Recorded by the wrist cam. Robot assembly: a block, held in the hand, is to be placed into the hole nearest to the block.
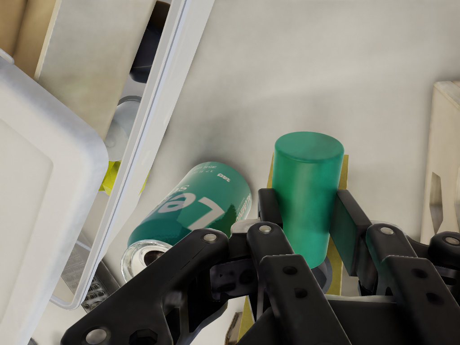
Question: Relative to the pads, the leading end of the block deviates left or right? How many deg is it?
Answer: 1 degree right
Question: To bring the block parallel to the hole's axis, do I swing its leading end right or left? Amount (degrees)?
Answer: 15 degrees right
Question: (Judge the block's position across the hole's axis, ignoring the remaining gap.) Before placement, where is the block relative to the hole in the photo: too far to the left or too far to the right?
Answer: It's too far to the right.
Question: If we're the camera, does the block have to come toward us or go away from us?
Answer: toward us
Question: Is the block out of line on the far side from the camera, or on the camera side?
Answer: On the far side from the camera, 5 mm.
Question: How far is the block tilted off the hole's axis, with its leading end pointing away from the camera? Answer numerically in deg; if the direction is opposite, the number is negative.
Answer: -24
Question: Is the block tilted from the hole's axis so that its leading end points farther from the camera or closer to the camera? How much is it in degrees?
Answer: 24 degrees closer
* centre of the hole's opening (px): (298, 271)
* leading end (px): (296, 249)
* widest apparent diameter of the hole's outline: 57 px
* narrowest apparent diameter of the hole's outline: 54 px
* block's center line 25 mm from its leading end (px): (301, 210)
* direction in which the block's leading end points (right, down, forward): [0.01, 0.86, 0.51]
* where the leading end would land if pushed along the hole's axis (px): (299, 262)
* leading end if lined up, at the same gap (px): (295, 259)
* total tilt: 28 degrees
